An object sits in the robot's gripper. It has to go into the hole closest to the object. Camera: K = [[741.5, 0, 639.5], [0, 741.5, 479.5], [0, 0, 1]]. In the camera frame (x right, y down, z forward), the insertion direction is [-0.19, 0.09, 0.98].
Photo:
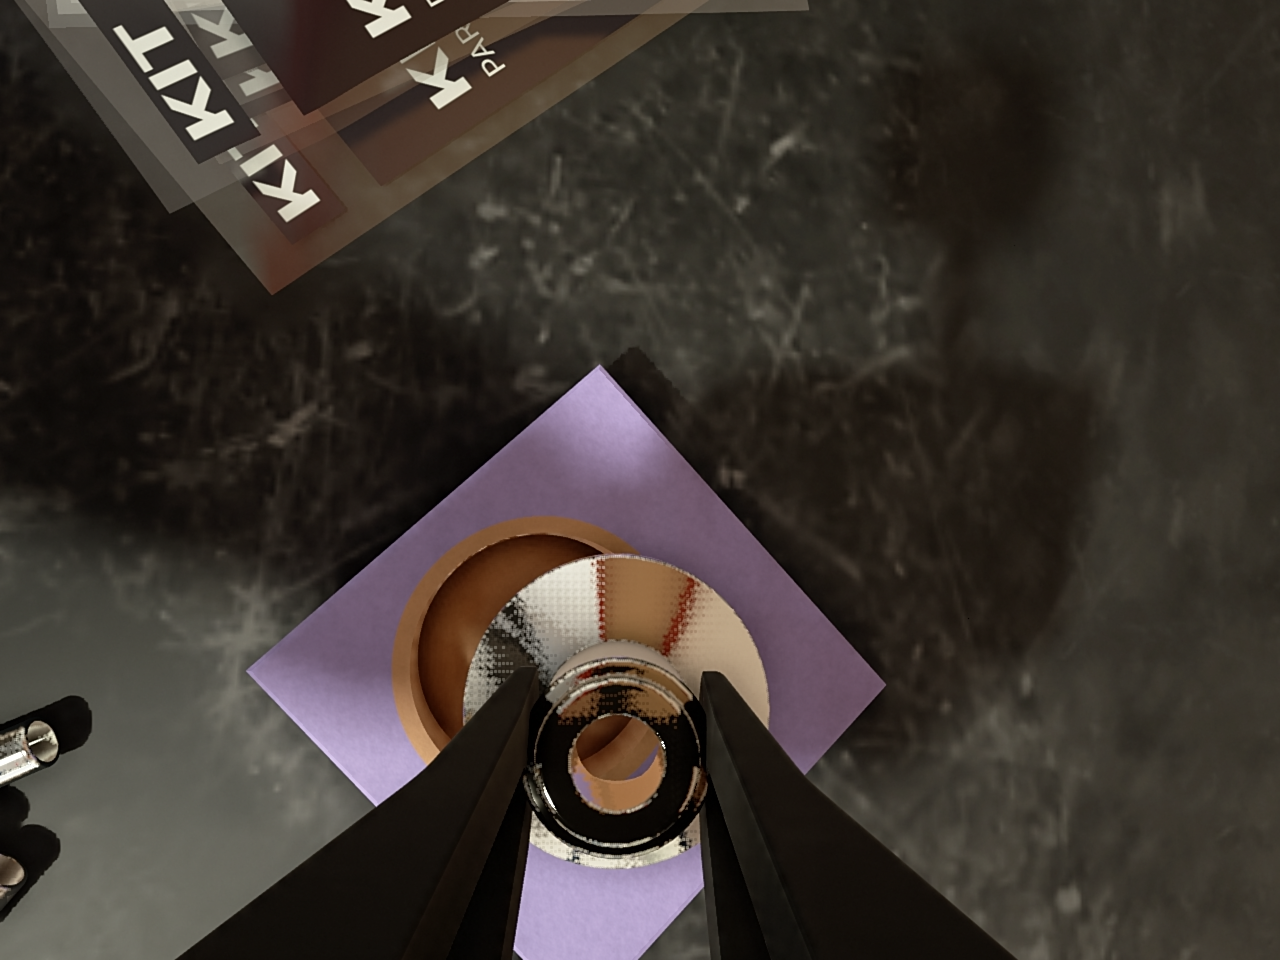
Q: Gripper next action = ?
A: Tilt the object's tail end 9 degrees right, pivoting on its leading end. Move the object 13 mm left and 4 mm toward the top of the picture. Then slide it straight in.
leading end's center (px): (617, 700)
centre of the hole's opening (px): (543, 661)
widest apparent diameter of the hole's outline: 266 px
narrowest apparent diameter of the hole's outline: 254 px
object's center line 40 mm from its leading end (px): (616, 757)
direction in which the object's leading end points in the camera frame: [-0.03, 0.10, 0.99]
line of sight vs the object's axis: 11 degrees
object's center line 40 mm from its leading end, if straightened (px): (662, 756)
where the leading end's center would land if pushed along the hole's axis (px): (599, 678)
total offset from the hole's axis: 13 mm
